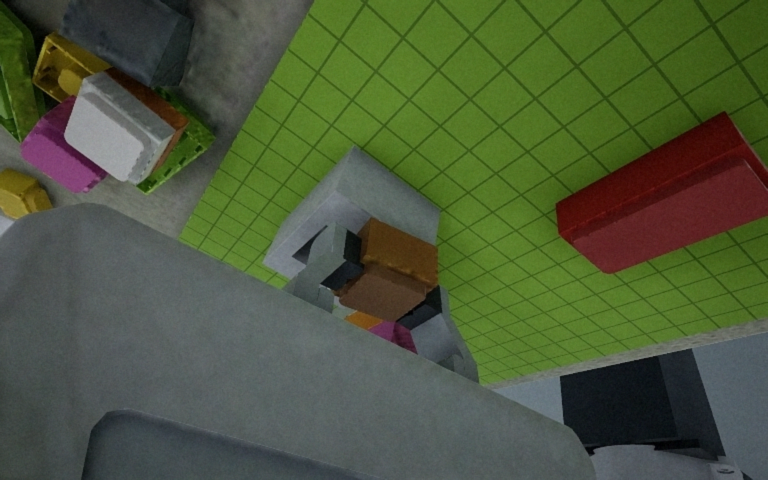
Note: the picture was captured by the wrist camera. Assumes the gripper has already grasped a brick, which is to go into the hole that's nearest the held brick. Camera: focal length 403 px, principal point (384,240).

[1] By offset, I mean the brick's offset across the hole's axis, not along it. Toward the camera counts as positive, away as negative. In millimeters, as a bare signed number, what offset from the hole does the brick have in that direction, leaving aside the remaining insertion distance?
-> 21.3
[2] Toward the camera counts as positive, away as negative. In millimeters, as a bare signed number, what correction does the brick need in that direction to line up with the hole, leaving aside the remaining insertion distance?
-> -21.3
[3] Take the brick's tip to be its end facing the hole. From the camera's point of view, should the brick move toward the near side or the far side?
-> Toward the far side.
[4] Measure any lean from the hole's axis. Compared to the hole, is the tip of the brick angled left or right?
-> Left.
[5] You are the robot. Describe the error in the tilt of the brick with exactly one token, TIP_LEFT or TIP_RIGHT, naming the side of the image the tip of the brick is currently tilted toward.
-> TIP_LEFT
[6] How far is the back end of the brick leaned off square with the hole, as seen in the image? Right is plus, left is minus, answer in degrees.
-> 7°
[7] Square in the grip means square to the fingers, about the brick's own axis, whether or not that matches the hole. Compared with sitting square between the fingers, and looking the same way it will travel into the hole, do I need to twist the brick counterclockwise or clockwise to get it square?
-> clockwise
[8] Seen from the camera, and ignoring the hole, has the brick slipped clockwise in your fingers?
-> No
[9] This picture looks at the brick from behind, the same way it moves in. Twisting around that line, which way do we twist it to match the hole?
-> Clockwise.
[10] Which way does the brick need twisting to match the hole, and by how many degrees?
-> Clockwise, 7°
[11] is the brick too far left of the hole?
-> no
